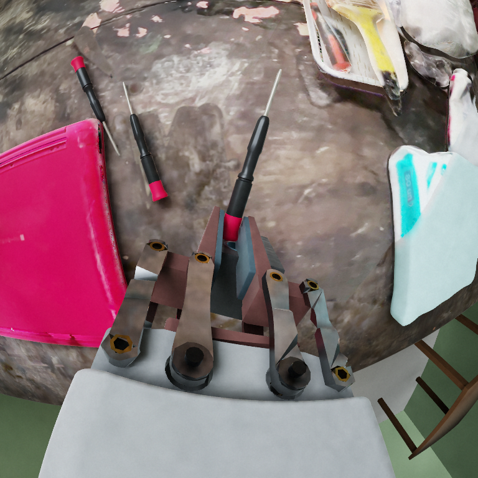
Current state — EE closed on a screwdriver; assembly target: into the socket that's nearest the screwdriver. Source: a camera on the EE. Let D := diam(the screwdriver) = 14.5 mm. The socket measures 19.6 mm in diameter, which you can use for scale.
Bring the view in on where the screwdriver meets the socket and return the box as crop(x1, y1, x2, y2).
crop(130, 140, 270, 280)
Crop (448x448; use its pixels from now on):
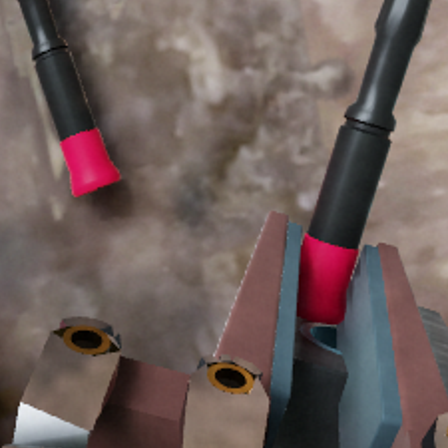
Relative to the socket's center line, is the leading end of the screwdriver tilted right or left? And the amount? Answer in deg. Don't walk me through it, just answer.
Left, 1°
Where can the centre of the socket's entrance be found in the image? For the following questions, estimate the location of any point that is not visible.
x=354, y=343
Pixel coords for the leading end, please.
x=310, y=312
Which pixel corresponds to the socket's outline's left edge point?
x=309, y=329
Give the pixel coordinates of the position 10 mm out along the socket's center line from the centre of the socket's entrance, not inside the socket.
x=368, y=298
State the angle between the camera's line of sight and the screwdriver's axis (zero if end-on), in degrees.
76°
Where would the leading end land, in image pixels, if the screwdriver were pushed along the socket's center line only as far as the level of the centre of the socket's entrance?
x=305, y=328
